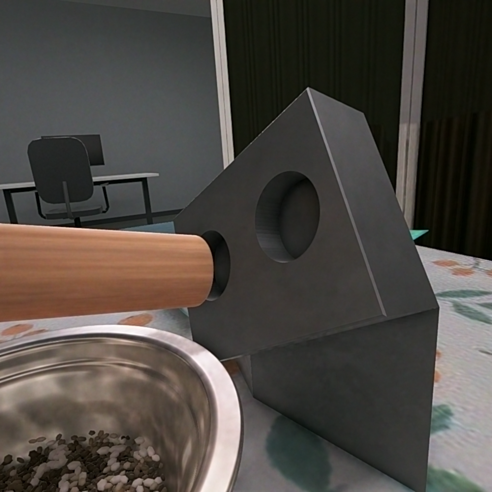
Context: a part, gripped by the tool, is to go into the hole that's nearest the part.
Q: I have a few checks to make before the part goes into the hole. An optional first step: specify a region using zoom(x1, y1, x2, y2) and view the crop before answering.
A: zoom(0, 120, 290, 410)
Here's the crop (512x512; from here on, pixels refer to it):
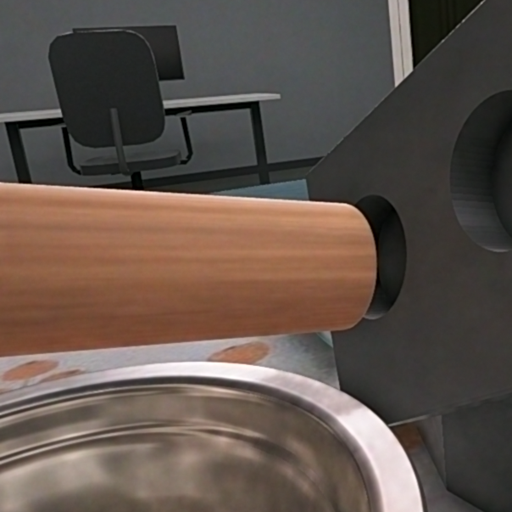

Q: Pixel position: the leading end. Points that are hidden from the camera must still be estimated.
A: (345, 266)

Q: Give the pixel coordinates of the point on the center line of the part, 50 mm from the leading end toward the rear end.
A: (76, 270)

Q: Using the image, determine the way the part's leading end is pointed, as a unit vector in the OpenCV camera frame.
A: [0.78, 0.03, 0.62]

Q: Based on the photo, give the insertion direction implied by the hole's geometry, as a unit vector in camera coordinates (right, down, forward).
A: [0.78, 0.03, 0.63]

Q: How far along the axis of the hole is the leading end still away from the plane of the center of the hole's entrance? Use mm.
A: 8.9 mm

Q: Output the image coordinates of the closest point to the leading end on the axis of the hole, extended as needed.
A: (336, 256)

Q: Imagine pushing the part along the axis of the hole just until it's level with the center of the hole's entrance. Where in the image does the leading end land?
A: (380, 266)

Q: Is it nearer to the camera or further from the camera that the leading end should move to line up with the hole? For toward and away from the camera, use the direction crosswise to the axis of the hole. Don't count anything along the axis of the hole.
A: Further

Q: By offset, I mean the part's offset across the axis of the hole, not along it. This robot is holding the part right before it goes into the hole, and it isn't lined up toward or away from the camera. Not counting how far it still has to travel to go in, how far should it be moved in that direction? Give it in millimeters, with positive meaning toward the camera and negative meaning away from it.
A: -4.1 mm

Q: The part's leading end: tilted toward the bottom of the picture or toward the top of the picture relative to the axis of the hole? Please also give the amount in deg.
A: 0°

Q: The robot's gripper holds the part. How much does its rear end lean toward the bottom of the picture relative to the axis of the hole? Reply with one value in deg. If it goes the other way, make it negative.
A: 0

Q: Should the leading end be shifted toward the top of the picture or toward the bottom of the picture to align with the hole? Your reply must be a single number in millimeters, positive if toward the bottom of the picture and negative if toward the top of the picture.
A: -2.1

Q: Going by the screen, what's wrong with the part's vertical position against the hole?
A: It's low
